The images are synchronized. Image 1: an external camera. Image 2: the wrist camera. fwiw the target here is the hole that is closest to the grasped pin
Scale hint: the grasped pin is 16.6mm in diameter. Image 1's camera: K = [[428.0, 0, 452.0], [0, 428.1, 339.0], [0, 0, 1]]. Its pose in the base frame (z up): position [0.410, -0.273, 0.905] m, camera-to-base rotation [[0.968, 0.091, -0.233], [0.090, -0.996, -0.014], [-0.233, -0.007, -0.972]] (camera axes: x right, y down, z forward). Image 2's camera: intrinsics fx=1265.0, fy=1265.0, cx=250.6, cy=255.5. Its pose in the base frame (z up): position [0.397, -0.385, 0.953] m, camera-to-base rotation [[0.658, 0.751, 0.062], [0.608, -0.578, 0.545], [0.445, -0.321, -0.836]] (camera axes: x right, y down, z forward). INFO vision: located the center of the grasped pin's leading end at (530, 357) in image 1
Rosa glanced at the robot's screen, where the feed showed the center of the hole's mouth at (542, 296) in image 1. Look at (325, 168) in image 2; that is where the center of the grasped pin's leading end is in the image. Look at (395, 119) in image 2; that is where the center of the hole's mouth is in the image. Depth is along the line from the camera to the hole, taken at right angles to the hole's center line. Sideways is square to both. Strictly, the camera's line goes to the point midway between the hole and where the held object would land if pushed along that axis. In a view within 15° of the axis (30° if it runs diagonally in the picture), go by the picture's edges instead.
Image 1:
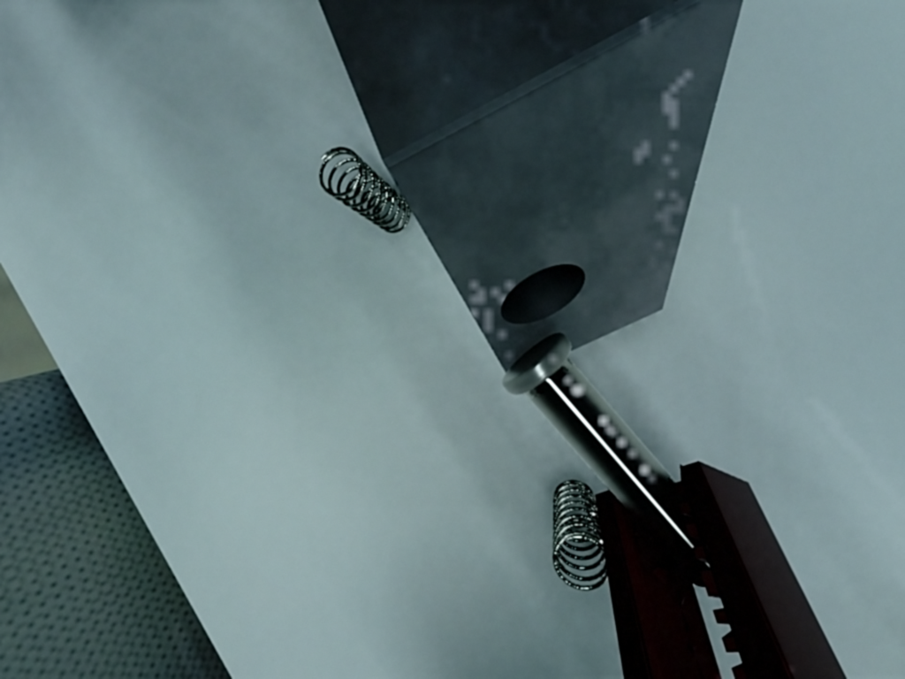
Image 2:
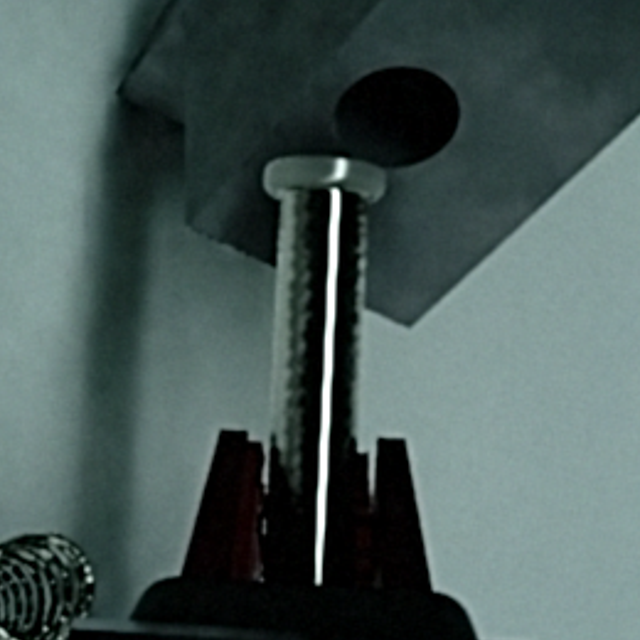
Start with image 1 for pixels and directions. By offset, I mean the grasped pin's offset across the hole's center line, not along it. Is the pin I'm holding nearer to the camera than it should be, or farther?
It's farther than it should be.
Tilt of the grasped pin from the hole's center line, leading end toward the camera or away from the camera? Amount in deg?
toward, 35 deg
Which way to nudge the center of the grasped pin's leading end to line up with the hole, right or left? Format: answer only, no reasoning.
right
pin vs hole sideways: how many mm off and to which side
7.9 mm, left
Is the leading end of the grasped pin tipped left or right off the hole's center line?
left
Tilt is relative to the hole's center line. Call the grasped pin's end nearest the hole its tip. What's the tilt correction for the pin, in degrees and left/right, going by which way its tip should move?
13° right
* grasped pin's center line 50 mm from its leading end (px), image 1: (682, 531)
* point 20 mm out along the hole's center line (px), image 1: (591, 382)
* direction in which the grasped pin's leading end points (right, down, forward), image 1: [-0.66, -0.75, -0.05]
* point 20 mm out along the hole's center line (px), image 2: (414, 214)
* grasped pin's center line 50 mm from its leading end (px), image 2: (309, 538)
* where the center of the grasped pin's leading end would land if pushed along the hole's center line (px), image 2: (321, 135)
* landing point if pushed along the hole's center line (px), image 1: (516, 329)
